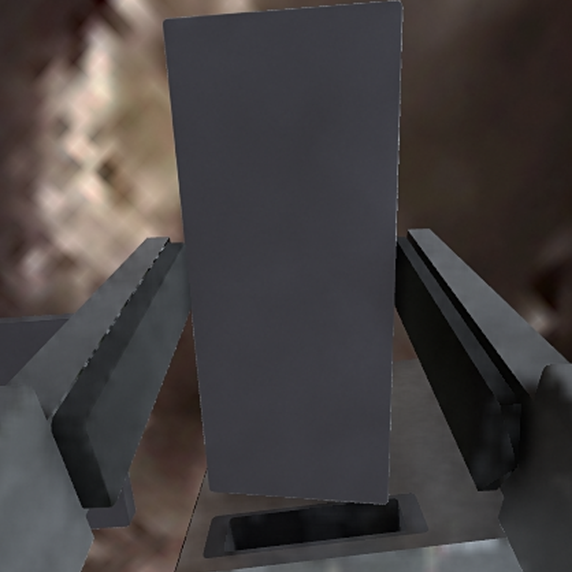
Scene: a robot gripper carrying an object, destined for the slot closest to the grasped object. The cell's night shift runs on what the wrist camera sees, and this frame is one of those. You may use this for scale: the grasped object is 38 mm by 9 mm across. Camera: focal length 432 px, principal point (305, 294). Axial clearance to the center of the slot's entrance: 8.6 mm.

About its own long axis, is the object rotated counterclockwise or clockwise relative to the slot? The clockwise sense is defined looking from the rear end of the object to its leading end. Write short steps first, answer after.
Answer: Across its leading end, its midline runs from (215, 479) to (387, 491)
Matched to the slot, that would run from (211, 488) to (385, 481)
So it's rolled about 9° clockwise
Answer: Clockwise
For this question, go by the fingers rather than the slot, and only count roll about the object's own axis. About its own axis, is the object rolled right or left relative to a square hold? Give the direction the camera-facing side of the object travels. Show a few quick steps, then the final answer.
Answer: Across its leading end, its midline runs from (215, 479) to (387, 491)
Square in the fingers, that would run from (211, 489) to (385, 481)
So it's rolled about 9° left
Answer: Left
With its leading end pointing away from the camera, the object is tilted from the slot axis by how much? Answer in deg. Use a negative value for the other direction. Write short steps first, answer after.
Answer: Leading end at (299, 485)
50 mm back along its center line: (290, 259)
If it were straight, that would be at (266, 260)
The difference has a component of 1.1 px closer to the camera
At about 0.85 px/mm, that's 1.1 / 0.85 = 1.3 mm
Its rear end leans asin(1.3 / 50) = 1° that way, so its leading end points farther from the camera
Answer: 1
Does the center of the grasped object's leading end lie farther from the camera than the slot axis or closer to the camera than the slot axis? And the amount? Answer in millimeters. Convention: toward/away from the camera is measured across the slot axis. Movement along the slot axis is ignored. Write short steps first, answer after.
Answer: Leading end at (299, 485), slot at (314, 523)
Gap along the axis ≈ 8.6 mm
Pushed straight in, it lands at (303, 518)
Its miss has a component of 7.2 px farther from the camera
Scale that way ≈ 3.4 px/mm
Offset = 7.2 / 3.4 = 2.1 mm
Answer: Farther, 2.1 mm
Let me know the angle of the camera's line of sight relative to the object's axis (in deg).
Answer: 51°
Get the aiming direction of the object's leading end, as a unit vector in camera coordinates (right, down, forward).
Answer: [0.03, 0.96, 0.26]
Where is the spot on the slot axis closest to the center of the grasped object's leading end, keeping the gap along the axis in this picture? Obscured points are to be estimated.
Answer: (309, 490)
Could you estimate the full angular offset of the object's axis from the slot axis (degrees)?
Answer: 5°
